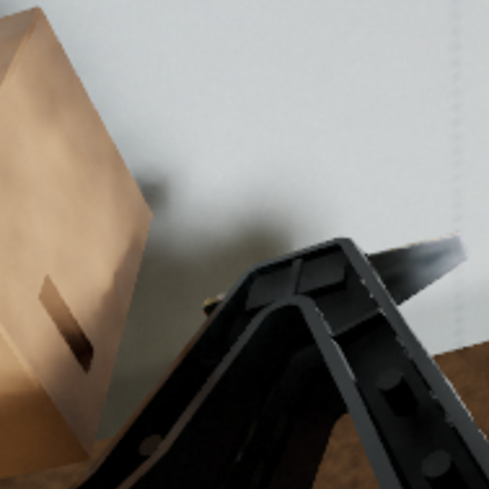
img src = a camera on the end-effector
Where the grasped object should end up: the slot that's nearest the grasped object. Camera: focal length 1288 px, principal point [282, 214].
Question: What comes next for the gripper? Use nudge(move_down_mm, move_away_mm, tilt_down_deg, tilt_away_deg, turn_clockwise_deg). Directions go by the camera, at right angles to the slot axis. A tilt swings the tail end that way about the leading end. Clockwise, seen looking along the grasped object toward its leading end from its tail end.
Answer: nudge(-5.0, -2.7, 5, 0, 2)
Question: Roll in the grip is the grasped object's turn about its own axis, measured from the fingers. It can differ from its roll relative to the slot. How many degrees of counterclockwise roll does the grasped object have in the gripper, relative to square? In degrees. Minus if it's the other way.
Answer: +1
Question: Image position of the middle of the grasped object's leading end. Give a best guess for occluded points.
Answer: [219, 331]
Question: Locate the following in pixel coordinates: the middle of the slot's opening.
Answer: [67, 324]
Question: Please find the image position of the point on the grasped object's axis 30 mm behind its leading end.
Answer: [452, 253]
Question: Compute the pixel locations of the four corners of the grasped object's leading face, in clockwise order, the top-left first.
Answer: [200, 300], [237, 354], [236, 362], [200, 308]
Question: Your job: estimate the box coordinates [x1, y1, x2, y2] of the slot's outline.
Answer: [37, 272, 94, 376]
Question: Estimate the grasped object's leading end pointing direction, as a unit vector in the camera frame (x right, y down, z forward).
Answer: [-0.91, 0.32, 0.27]
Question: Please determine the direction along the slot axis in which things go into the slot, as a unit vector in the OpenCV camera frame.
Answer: [-0.93, 0.23, 0.27]
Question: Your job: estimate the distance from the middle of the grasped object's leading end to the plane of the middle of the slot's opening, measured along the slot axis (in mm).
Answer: 18.1 mm
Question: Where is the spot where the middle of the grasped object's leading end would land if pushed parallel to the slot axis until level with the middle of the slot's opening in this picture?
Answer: [85, 362]
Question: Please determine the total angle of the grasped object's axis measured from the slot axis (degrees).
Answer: 5 degrees
